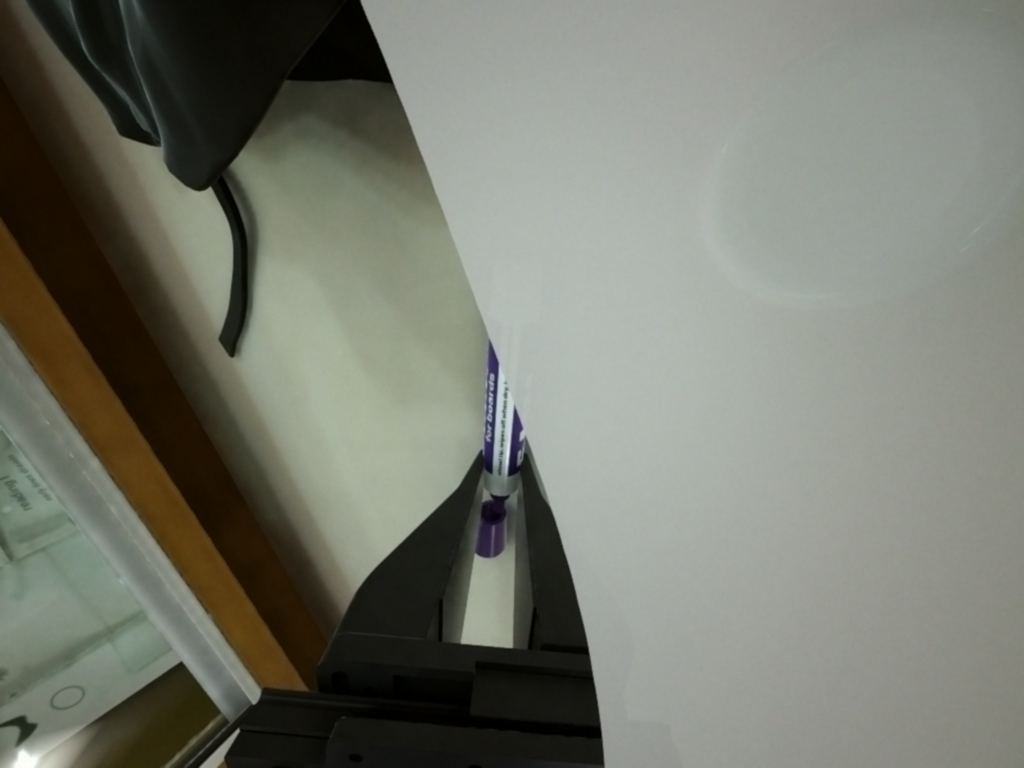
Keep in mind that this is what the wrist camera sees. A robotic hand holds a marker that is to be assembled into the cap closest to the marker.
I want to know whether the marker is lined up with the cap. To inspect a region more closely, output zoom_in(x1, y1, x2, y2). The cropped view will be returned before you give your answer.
zoom_in(420, 460, 540, 580)
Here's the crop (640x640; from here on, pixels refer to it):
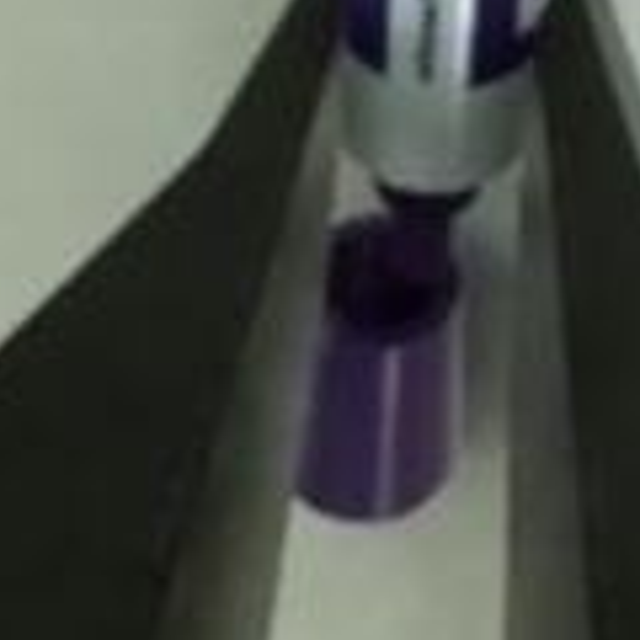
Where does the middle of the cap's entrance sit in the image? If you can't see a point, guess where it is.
[378, 276]
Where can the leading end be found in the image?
[419, 277]
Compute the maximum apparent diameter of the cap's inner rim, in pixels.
121
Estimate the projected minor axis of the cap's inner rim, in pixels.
99
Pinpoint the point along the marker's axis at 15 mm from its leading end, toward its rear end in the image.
[429, 153]
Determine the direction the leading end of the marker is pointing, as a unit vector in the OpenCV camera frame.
[-0.07, 0.87, 0.49]
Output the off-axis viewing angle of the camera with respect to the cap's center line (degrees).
40.2
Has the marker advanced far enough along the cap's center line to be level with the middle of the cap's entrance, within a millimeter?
no
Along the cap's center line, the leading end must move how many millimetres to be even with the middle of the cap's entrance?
7.4 mm
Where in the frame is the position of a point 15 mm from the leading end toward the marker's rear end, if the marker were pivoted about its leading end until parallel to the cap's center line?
[431, 153]
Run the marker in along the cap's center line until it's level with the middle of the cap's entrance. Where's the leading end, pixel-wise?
[413, 334]
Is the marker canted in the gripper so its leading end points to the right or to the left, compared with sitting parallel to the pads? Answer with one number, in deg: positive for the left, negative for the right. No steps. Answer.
0.1
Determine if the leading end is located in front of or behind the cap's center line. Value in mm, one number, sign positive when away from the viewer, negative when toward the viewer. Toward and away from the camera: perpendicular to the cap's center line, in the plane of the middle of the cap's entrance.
-5.9
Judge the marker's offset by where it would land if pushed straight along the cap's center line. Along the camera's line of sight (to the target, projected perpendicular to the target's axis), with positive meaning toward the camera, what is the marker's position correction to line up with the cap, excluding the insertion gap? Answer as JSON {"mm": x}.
{"mm": -5.9}
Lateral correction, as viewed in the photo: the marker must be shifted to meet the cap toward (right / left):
Left
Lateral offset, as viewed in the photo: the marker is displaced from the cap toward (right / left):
Right
